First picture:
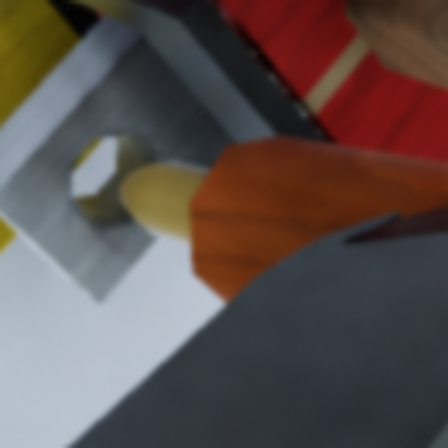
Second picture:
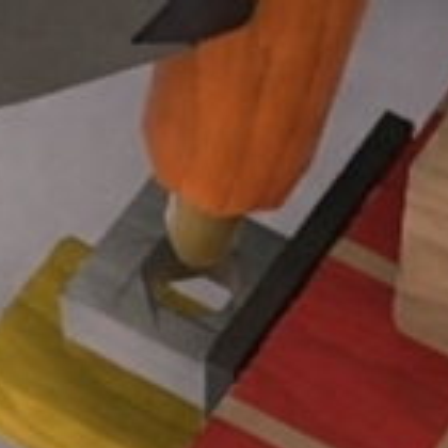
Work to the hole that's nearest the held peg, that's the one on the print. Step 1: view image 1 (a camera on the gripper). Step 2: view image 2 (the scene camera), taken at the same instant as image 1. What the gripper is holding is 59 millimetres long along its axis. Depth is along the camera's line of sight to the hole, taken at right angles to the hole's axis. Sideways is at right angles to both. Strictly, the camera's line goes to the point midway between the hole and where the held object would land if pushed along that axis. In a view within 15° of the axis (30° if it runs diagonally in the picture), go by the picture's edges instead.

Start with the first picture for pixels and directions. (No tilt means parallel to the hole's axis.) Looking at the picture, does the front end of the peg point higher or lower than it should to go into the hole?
lower
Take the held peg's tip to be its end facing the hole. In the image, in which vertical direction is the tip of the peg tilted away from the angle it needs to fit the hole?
Down
